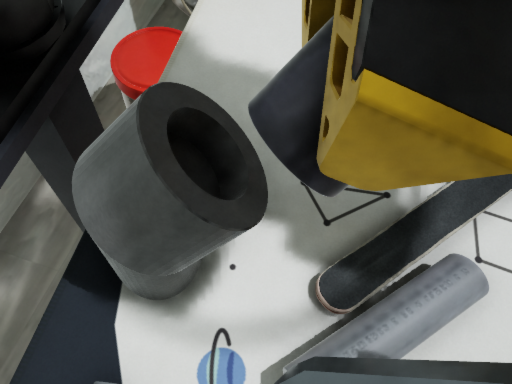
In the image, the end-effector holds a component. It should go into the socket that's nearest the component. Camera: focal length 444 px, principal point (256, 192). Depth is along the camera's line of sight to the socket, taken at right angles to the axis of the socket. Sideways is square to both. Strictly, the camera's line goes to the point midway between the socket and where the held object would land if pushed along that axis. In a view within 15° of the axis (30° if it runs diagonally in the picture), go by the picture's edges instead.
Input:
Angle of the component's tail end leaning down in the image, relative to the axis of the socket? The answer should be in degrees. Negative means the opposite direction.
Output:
-7

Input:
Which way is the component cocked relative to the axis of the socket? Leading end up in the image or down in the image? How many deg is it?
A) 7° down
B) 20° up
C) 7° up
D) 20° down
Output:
A

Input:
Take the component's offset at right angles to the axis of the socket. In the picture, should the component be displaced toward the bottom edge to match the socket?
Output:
No

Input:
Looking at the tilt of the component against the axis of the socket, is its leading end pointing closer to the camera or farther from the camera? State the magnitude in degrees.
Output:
closer, 9°

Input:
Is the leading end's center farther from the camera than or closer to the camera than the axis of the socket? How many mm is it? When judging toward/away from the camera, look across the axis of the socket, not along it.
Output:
closer, 22.9 mm

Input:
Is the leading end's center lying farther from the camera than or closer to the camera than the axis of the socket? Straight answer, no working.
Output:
closer

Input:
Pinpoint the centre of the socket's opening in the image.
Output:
(210, 152)

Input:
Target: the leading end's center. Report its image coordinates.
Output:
(293, 148)

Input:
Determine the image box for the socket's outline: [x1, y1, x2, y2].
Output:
[166, 107, 248, 200]

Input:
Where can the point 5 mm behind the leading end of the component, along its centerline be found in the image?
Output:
(307, 135)

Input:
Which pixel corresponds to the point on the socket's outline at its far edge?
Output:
(232, 138)

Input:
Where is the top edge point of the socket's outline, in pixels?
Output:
(177, 108)

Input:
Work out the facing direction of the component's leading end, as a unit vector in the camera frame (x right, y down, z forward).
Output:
[-0.69, 0.62, 0.39]

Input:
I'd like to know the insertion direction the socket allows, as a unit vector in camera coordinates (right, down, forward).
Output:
[-0.72, 0.47, 0.51]

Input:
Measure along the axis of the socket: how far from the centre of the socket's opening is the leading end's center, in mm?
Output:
37.0 mm

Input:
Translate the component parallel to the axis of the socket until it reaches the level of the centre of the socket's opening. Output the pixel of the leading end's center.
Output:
(203, 209)

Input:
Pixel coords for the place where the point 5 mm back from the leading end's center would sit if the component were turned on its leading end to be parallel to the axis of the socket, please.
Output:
(308, 138)
